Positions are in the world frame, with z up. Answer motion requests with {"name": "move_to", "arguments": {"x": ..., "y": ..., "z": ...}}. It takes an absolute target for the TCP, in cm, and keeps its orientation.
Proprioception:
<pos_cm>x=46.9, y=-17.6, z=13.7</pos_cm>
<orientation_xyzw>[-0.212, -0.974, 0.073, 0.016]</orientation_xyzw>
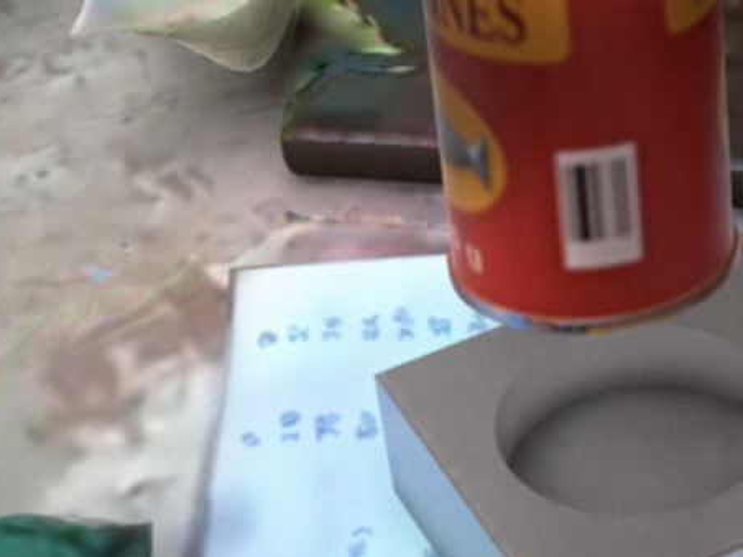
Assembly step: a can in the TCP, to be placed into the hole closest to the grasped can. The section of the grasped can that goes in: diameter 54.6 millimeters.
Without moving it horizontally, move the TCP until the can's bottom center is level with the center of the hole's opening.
{"name": "move_to", "arguments": {"x": 46.9, "y": -17.6, "z": 9.9}}
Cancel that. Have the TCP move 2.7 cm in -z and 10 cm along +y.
{"name": "move_to", "arguments": {"x": 46.9, "y": -7.6, "z": 11.0}}
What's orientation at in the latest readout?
[-0.212, -0.974, 0.073, 0.016]
